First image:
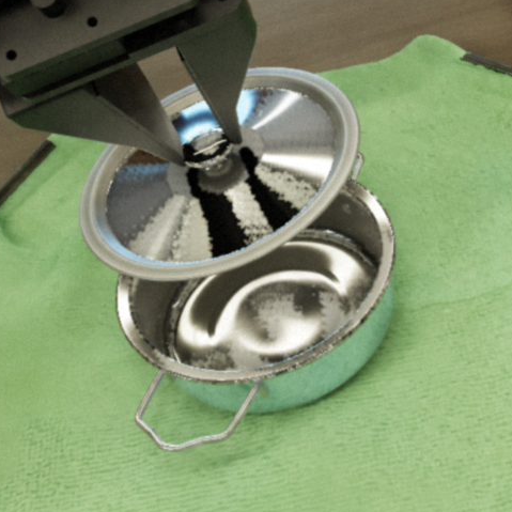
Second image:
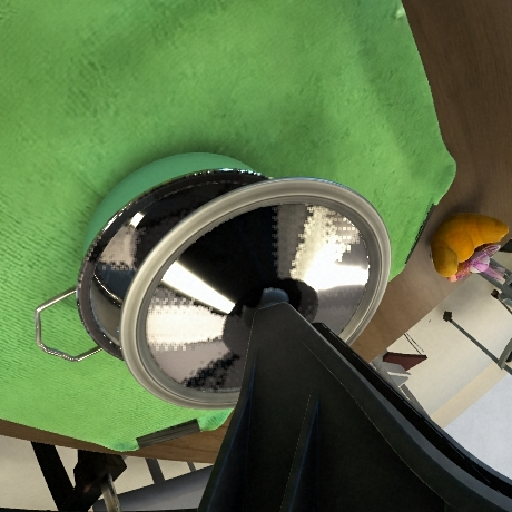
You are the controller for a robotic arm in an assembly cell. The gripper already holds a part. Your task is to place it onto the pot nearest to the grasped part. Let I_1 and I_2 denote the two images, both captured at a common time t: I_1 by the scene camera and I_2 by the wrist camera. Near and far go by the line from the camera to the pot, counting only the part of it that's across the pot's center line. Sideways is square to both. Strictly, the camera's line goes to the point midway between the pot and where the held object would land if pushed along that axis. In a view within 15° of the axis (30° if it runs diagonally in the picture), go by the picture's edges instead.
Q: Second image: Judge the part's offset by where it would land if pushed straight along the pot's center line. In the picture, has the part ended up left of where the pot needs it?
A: No

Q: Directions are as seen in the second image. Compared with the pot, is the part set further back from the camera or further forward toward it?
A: Further forward

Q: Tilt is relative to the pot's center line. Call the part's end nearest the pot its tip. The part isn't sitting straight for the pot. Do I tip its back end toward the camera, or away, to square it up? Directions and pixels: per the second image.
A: Away
